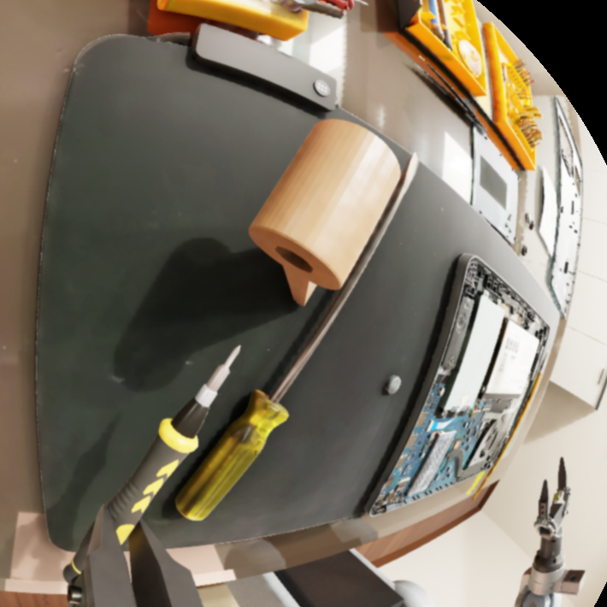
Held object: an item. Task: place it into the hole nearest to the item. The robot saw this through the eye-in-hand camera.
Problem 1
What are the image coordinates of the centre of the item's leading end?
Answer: (240,345)
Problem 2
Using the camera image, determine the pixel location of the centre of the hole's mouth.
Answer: (294,259)
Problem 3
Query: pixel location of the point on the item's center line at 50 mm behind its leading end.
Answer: (157,464)
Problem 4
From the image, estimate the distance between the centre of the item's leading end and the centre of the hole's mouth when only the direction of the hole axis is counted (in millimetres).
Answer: 31.4 mm
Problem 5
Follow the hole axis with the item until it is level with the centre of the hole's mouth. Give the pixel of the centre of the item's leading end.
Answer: (293,260)
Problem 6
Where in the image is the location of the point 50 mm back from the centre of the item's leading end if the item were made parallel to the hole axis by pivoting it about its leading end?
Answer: (157,467)
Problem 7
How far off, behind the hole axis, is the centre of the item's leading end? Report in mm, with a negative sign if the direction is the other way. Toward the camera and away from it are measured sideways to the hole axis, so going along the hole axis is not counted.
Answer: 1.8
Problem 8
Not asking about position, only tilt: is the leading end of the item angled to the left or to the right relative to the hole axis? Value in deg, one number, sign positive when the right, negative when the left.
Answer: 1
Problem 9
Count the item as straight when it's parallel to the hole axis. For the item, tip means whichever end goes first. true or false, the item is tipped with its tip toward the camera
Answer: true
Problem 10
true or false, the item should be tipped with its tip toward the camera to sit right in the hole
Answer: false
